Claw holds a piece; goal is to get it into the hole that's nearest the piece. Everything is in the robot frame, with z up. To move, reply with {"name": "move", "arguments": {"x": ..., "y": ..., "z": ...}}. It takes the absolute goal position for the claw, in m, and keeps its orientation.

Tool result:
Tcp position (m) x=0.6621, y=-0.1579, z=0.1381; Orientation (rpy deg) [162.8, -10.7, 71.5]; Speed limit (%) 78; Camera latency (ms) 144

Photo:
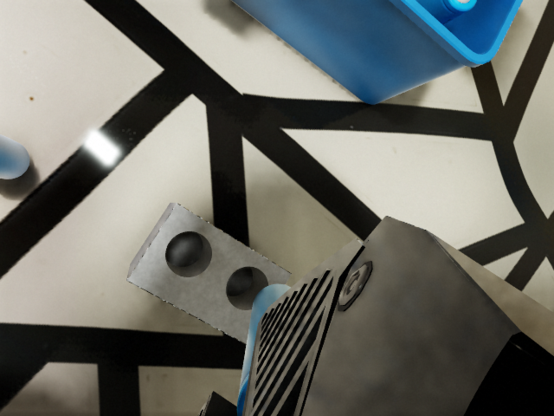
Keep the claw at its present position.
{"name": "move", "arguments": {"x": 0.6621, "y": -0.1579, "z": 0.1381}}
